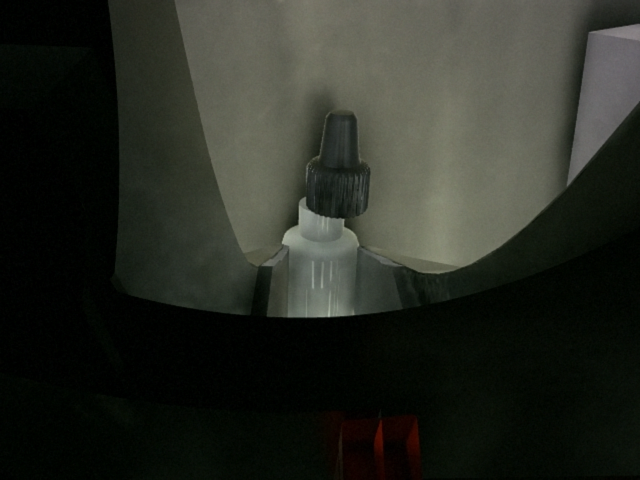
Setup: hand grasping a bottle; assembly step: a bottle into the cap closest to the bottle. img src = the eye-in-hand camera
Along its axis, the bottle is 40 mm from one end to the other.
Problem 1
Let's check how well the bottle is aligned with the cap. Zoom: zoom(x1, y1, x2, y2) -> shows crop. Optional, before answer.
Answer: zoom(230, 120, 420, 310)
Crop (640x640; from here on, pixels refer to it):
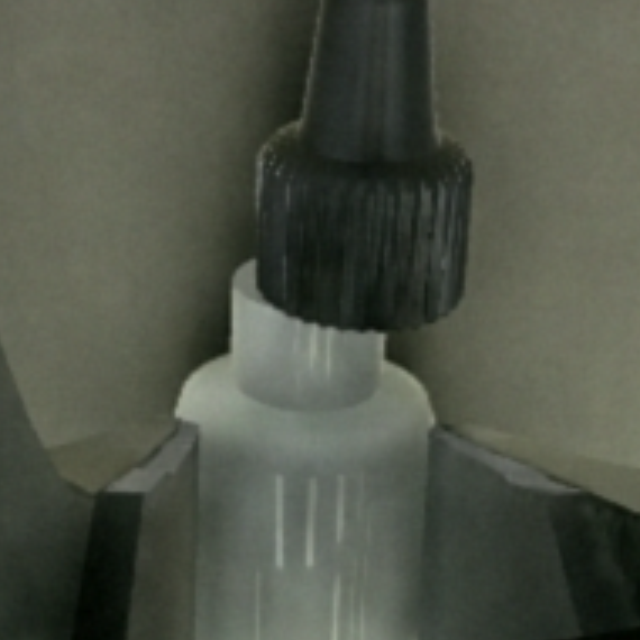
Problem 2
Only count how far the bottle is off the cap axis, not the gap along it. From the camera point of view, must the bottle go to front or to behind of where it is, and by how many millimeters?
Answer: To front, 1.7 mm
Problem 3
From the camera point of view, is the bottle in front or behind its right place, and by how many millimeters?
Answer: Behind, 1.7 mm
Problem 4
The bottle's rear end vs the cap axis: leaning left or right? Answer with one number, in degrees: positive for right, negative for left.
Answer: 0
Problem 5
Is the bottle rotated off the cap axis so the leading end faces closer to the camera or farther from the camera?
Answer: Farther
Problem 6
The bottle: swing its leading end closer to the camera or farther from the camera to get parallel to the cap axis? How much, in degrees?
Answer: 2 degrees closer
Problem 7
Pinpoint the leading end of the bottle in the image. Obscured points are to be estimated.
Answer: (310, 281)
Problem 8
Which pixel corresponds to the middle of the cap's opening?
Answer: (359, 290)
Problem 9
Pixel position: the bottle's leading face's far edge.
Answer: (313, 251)
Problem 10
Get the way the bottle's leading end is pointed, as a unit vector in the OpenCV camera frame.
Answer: [0.04, -0.88, -0.47]
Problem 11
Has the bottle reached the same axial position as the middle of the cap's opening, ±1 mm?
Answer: Yes
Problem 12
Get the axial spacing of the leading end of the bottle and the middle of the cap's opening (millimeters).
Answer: 0.3
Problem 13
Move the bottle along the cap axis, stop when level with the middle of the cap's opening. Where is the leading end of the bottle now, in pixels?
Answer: (310, 277)
